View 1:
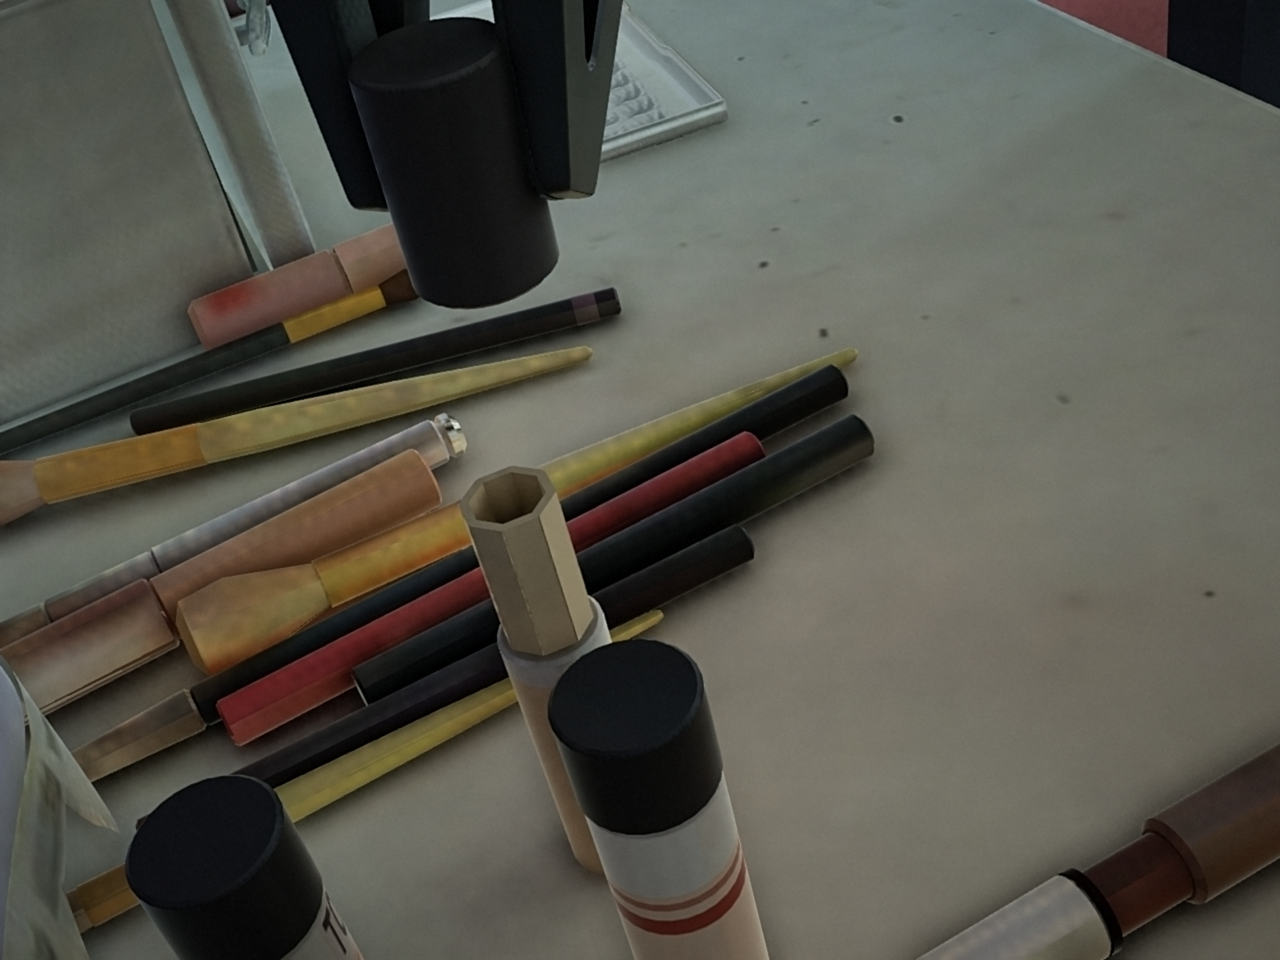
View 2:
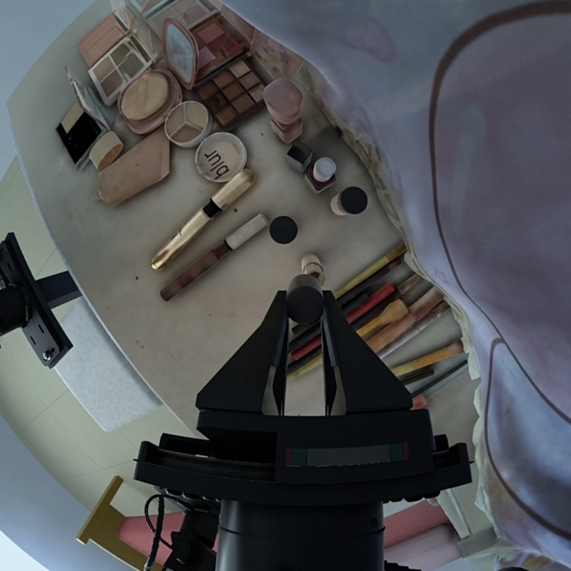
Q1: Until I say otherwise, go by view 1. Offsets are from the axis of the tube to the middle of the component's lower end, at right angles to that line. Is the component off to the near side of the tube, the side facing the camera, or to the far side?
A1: near
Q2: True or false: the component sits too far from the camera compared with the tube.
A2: False
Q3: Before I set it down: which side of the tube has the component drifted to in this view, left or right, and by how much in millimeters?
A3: Right, 6.4 millimeters
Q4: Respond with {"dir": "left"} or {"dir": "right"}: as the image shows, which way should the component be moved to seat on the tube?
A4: {"dir": "left"}
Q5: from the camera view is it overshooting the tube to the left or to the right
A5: to the right
